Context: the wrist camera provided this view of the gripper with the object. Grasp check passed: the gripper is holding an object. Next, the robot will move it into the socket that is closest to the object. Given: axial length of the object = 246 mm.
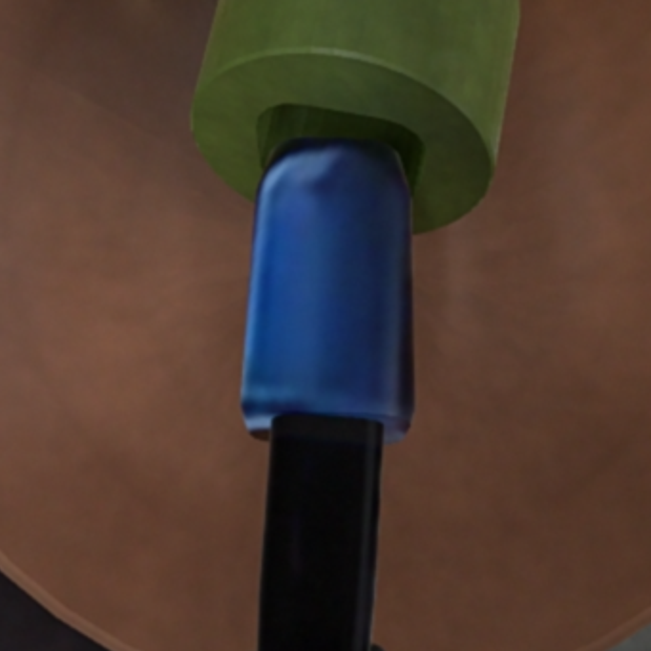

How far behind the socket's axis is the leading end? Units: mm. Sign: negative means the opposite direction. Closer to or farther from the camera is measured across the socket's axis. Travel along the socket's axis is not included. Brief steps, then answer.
Leading end at x=333, y=164, socket at x=339, y=161
Gap along the axis ≈ 4.7 mm
Pushed straight in, it lands at x=339, y=138
Its miss has a component of 23.1 px toward the viewer
Scale that way ≈ 3.53 px/mm
Offset = 23.1 / 3.53 = 6.5 mm
Final answer: -6.5
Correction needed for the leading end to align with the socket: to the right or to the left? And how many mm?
0.8 mm right
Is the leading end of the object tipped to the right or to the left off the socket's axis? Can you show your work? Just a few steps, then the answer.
Leading end at x=333, y=164
50 mm back along its center line: x=326, y=474
If it were straight, that would be at x=269, y=467
The difference has a component of 57.1 px to the right
At about 6.84 px/mm, that's 57.1 / 6.84 = 8.3 mm
Its back end leans asin(8.3 / 50) = 10° that way, so its leading end points to the left
Final answer: Left
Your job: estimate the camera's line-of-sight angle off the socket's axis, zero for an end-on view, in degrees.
58
